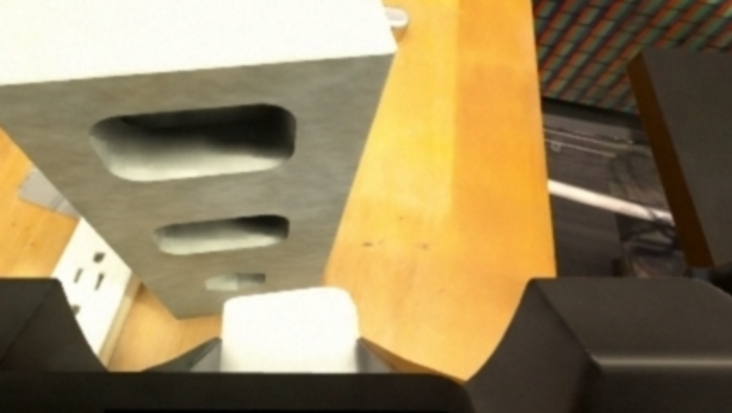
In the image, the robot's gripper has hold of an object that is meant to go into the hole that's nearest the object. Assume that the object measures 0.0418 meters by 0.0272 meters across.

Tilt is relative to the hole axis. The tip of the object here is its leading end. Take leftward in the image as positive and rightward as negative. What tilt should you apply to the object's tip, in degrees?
7°
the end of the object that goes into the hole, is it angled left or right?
right
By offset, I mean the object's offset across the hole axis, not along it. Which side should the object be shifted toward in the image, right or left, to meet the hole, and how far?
Left, 21.1 mm
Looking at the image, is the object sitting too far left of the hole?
No
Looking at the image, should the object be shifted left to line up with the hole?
Yes
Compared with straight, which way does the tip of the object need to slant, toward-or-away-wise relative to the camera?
Toward the camera
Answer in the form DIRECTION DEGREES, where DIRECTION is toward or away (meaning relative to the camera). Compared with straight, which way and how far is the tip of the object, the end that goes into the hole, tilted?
away 10
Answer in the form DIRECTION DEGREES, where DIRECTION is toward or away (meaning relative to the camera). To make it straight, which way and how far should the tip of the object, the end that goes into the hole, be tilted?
toward 10
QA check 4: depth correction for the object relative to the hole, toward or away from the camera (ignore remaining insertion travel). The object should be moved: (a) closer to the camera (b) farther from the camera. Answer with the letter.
a
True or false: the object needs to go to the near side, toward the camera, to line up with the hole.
True
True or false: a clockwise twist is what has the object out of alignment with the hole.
False
